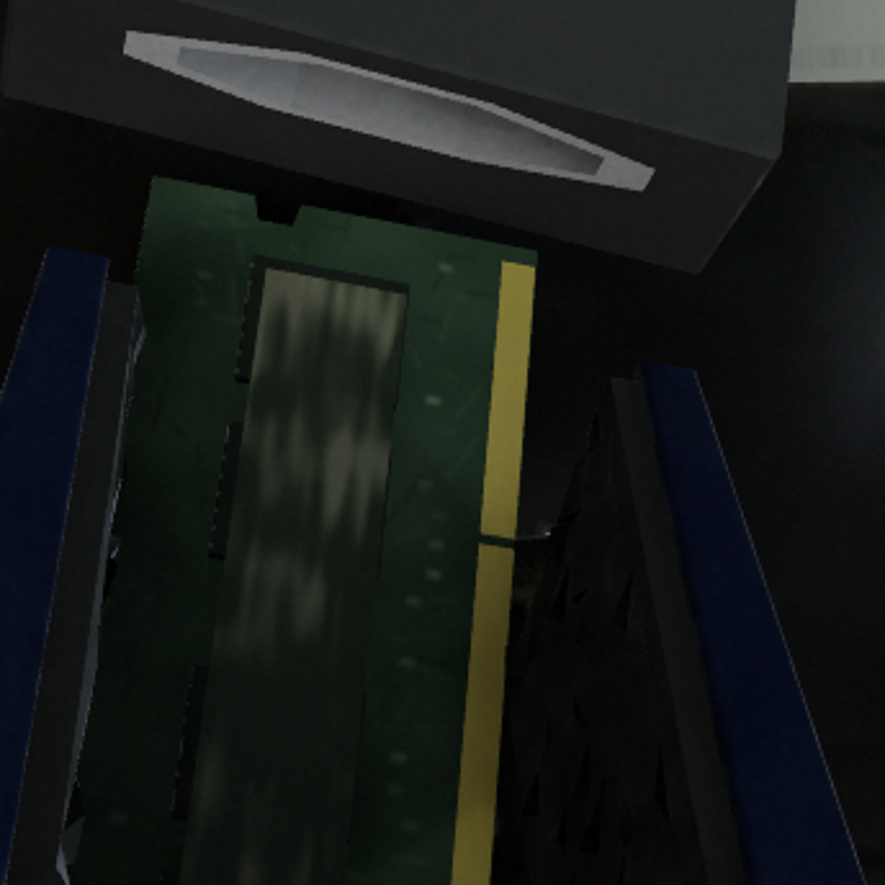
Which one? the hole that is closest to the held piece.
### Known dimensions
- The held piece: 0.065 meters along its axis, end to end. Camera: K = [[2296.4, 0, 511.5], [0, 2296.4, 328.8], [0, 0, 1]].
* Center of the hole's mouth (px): x=393, y=109
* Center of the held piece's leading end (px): x=347, y=217
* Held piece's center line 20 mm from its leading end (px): x=317, y=458
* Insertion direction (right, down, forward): [0.14, -0.86, 0.49]
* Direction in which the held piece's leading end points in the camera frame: [0.07, -0.86, 0.50]
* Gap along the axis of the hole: 8.9 mm
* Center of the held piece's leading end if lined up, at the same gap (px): x=373, y=208
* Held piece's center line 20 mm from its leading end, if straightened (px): x=297, y=457
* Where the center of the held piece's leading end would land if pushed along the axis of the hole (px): x=367, y=118

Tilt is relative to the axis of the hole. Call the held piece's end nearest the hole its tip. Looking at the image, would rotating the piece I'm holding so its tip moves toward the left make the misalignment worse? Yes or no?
Yes

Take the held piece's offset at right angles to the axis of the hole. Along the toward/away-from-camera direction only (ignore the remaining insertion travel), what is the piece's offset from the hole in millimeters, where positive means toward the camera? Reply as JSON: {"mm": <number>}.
{"mm": -2.0}

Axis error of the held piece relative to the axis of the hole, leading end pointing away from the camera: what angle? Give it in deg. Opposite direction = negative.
+1
